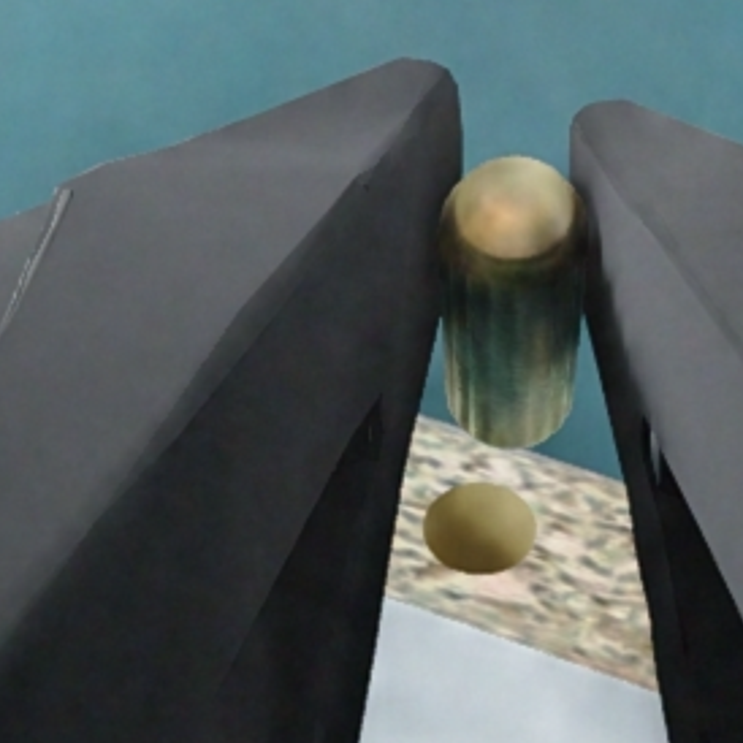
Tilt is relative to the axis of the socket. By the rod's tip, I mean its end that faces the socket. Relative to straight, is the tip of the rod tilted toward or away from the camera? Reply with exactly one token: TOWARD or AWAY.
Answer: AWAY
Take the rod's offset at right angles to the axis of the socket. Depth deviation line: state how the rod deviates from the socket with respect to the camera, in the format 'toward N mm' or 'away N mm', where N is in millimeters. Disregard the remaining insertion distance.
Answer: toward 4.9 mm
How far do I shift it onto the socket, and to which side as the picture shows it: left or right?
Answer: 1.8 mm to the left
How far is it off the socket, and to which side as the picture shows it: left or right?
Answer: 1.8 mm to the right
